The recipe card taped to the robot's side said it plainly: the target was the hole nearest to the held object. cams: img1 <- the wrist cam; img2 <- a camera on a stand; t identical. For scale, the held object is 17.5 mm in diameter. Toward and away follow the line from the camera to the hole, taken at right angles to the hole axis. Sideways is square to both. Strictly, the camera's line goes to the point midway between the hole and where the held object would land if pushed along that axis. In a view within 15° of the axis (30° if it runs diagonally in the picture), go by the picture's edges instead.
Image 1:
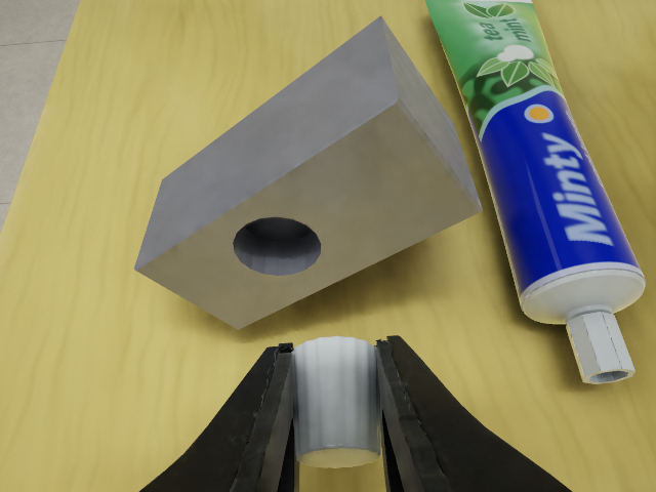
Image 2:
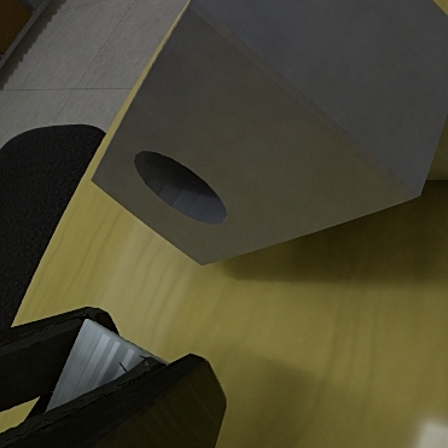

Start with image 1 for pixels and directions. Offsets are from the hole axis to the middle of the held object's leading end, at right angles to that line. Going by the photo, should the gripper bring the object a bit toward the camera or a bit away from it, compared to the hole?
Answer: A bit away from the camera, 2 mm.
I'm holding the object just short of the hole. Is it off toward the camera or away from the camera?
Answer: It's off toward the camera.
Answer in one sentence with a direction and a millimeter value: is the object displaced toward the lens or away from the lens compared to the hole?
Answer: It is displaced 2 mm toward the lens.
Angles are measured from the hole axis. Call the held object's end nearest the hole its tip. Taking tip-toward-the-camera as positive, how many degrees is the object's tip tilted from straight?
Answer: 5 degrees
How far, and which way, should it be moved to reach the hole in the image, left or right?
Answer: 12 mm left
